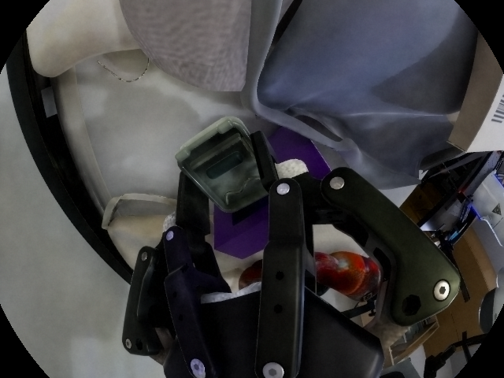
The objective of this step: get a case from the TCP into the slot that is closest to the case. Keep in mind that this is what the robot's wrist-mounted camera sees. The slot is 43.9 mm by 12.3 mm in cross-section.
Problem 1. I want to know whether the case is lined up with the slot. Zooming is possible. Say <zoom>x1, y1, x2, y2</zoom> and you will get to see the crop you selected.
<zoom>140, 70, 330, 260</zoom>
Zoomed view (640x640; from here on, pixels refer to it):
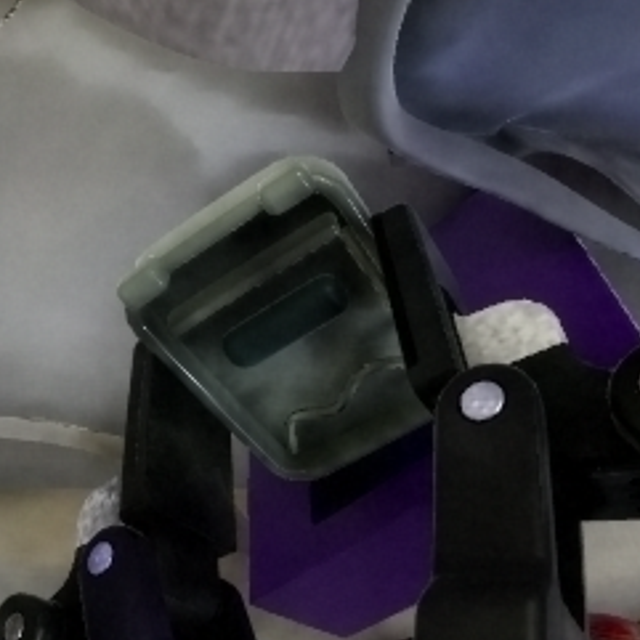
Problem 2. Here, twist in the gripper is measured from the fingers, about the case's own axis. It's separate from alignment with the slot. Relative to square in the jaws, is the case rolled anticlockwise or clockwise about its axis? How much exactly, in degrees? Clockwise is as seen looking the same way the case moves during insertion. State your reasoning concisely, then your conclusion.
Across its leading end, its midline runs from [310, 468] to [454, 390]
Square in the fingers, that would run from [310, 462] to [456, 395]
So it's rolled about 6° anticlockwise
So: 6 degrees anticlockwise
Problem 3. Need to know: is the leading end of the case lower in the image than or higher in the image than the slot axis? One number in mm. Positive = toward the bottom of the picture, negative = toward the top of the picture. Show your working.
Leading end at [380, 430], slot at [386, 454]
Gap along the axis ≈ 3.2 mm
Pushed straight in, it lands at [390, 437]
Its miss has a component of 17.1 px toward the top of the picture
Scale that way ≈ 4.91 px/mm
Offset = 17.1 / 4.91 = 3.5 mm
So: -3.5
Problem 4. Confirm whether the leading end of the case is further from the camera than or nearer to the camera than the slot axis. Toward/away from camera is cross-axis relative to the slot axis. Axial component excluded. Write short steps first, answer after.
Leading end at [380, 430], slot at [386, 454]
Gap along the axis ≈ 3.2 mm
Pushed straight in, it lands at [390, 437]
Its miss has a component of 5.7 px further from the camera
Scale that way ≈ 3.13 px/mm
Offset = 5.7 / 3.13 = 1.8 mm
So: further
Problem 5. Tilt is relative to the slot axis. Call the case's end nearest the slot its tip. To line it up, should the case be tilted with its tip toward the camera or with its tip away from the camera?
Tilt it 3° with its tip toward the camera.
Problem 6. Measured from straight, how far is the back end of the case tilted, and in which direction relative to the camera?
3°, toward the camera
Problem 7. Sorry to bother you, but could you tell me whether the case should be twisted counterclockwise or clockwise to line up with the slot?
Clockwise
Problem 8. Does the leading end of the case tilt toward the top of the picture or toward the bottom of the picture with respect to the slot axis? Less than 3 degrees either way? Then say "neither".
down
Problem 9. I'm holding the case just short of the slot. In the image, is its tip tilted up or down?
Down
